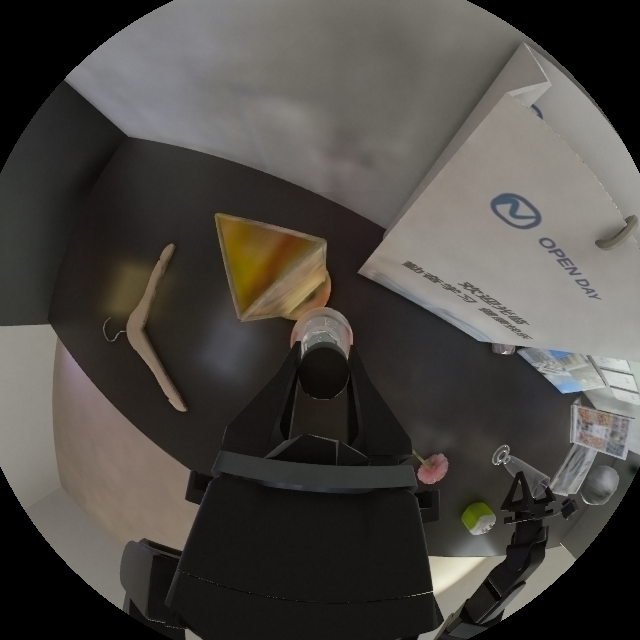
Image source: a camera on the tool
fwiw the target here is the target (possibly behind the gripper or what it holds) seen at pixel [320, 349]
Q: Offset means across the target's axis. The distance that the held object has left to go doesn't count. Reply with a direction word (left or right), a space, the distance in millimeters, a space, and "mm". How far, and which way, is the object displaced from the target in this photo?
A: right 2.7 mm

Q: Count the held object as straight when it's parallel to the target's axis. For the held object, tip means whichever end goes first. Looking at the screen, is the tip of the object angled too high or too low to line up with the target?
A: Too high

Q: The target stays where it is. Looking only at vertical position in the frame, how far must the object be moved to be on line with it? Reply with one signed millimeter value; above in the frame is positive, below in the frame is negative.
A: +6.9 mm

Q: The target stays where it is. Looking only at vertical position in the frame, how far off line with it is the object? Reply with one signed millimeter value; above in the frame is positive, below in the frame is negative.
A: -6.9 mm
